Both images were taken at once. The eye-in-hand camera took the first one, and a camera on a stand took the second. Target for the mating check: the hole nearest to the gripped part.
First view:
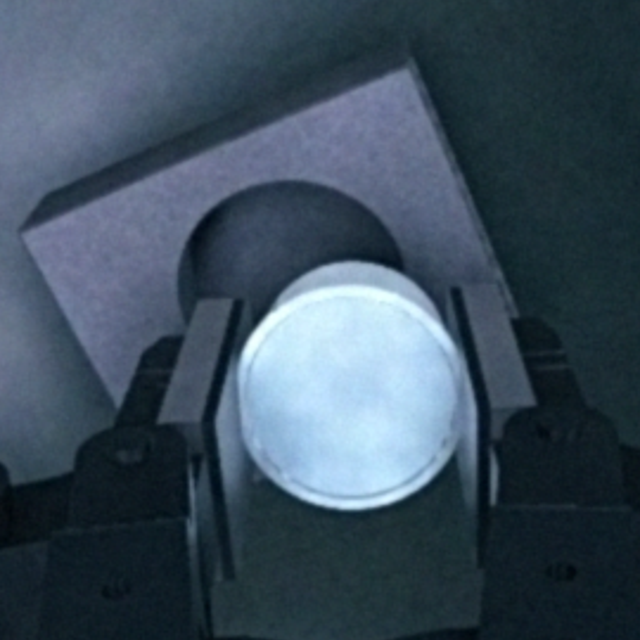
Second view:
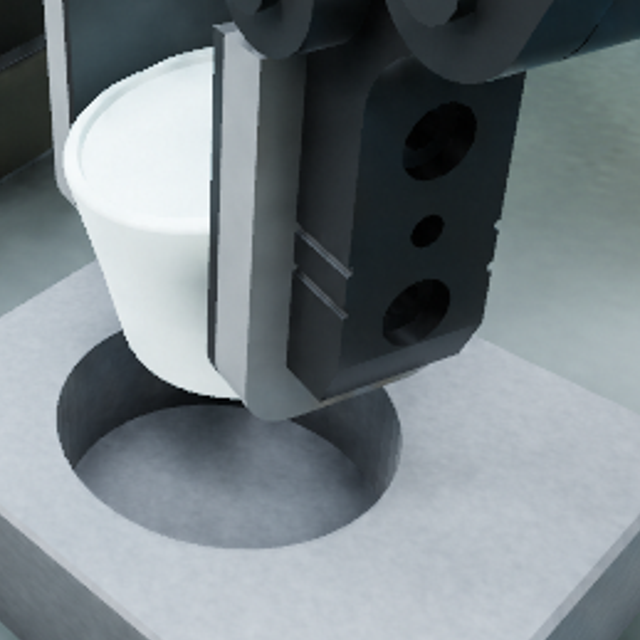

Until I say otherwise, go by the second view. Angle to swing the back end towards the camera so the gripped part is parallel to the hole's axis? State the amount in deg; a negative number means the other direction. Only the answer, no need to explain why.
-6.7
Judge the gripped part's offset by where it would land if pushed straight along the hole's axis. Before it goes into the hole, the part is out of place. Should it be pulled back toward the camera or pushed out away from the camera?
Pulled back
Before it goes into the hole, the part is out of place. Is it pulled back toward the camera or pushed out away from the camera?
Pushed out
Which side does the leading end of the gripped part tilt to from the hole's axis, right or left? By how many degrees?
Right, 10.2 deg
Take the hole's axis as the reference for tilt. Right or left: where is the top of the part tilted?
left
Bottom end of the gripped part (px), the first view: [353, 353]
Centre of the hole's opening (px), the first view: [291, 290]
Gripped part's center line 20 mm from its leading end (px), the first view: [350, 392]
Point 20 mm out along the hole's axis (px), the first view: [283, 350]
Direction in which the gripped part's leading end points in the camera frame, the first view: [0.05, -0.20, 0.98]
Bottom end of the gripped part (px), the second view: [249, 303]
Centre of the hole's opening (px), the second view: [223, 415]
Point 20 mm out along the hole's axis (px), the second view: [228, 257]
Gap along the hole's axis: 5.5 mm
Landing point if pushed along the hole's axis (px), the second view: [247, 342]
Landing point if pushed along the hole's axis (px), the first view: [353, 337]
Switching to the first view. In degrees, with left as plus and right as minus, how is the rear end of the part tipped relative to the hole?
+1.7°
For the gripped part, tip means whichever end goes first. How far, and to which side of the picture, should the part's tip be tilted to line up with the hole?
1.7° to the left
